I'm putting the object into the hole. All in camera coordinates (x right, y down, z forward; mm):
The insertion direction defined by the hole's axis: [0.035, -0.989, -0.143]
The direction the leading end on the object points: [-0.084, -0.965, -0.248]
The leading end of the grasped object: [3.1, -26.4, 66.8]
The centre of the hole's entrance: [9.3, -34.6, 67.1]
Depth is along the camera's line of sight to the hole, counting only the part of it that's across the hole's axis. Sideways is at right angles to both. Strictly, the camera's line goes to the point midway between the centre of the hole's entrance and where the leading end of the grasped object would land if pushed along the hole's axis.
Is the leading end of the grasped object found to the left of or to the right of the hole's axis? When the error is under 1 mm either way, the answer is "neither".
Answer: left
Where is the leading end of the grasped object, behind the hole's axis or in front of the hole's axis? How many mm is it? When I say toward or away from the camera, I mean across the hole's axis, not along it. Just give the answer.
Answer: 2.0 mm in front
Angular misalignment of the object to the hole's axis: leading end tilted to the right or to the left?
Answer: left
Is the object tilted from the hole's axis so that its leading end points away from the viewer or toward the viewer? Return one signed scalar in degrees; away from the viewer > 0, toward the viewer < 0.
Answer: -7
